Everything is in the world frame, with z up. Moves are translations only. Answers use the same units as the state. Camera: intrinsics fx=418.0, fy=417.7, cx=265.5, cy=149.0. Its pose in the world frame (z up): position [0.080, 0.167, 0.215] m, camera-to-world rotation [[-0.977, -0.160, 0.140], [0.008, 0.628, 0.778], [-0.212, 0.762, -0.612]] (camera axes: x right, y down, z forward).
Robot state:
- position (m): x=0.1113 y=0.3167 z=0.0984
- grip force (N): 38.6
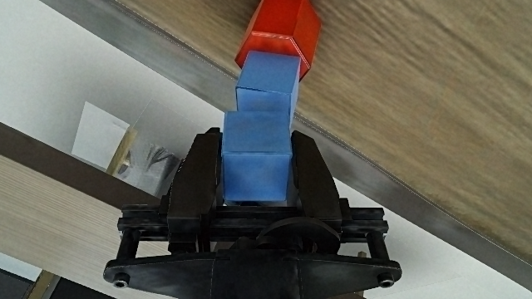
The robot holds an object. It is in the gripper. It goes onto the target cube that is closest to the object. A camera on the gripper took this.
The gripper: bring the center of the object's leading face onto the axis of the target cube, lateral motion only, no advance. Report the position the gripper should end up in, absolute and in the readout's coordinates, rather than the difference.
x=0.1112 y=0.3163 z=0.0984
